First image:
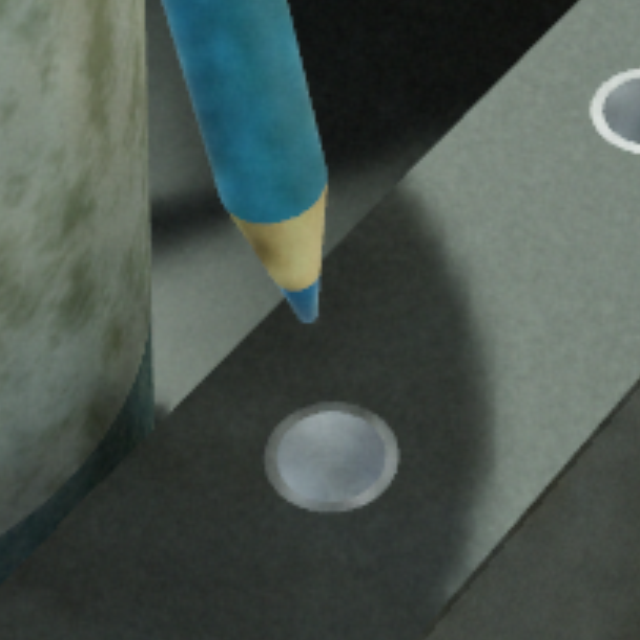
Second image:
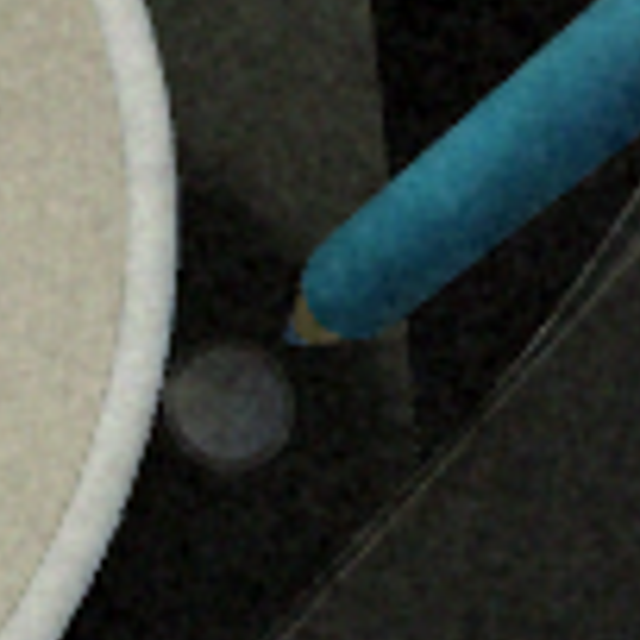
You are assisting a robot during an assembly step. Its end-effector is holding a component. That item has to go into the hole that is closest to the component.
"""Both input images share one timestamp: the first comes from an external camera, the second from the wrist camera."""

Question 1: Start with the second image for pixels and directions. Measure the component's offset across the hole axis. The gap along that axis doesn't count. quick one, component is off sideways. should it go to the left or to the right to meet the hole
to the right
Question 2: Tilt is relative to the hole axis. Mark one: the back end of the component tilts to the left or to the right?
left
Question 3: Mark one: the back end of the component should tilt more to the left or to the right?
right
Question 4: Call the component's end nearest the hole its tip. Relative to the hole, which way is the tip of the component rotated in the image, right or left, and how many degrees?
Right, 3 degrees
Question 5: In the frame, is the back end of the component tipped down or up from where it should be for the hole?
down
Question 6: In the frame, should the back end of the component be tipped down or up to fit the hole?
up
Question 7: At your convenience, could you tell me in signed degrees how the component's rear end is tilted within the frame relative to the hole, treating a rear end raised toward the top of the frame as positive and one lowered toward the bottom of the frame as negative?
-4°
